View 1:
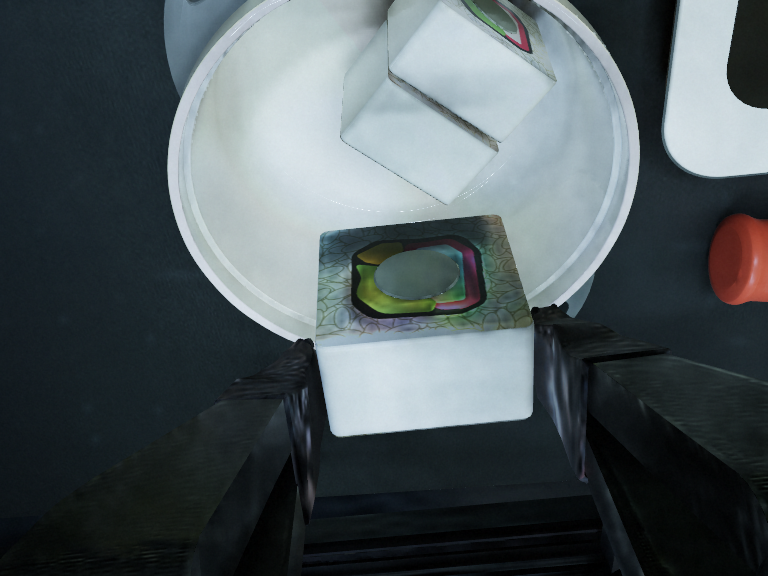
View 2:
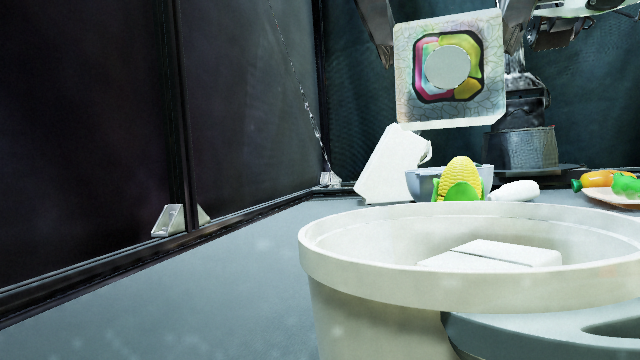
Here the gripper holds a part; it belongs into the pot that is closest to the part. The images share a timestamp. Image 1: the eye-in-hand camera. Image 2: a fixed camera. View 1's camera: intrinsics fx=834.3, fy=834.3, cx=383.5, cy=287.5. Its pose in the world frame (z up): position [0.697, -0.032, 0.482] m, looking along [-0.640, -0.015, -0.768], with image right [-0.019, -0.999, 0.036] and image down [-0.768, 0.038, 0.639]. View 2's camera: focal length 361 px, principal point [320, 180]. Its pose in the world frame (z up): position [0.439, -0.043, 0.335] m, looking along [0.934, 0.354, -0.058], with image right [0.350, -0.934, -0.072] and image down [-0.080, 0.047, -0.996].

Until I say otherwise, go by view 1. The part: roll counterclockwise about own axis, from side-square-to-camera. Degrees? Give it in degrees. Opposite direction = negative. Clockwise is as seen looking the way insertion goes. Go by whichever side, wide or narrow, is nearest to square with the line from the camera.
-2

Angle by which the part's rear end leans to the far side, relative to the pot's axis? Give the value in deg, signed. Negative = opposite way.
-5

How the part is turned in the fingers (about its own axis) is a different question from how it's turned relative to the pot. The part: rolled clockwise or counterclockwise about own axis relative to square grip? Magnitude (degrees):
0 degrees

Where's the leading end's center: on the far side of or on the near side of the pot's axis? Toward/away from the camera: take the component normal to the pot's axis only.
Near side

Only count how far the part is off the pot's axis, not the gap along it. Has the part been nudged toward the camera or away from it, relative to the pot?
Toward it

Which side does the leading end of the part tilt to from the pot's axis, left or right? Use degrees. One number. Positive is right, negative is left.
-1
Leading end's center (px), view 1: [413, 265]
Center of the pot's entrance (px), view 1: [404, 195]
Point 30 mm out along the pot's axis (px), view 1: [412, 270]
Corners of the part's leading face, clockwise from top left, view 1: [319, 231], [500, 212], [501, 297], [332, 314]
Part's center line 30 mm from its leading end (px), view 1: [425, 357]
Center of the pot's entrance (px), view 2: [453, 222]
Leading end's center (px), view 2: [447, 124]
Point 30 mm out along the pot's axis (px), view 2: [448, 141]
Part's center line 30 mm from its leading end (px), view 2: [444, 47]
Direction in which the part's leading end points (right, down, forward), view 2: [0.04, 1.00, -0.01]
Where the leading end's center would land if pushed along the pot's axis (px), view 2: [452, 218]
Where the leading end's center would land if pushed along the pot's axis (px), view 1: [404, 172]
